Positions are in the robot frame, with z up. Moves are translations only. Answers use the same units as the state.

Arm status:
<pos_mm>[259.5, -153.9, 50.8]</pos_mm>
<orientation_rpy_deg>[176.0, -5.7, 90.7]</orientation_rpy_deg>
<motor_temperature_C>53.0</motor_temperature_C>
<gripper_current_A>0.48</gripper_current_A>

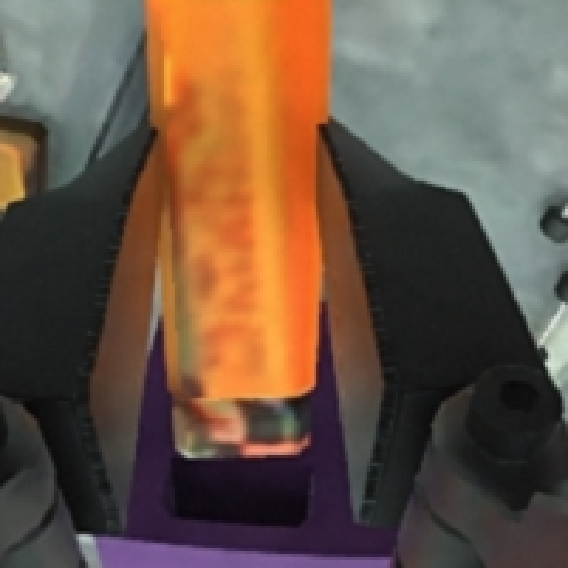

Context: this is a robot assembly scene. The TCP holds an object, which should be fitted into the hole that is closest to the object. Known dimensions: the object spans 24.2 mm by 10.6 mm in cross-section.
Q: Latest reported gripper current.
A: 0.48 A
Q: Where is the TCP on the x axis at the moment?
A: 259.5 mm
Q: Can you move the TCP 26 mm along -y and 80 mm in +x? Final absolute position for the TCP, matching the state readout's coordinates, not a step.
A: [339.5, -179.9, 50.8]
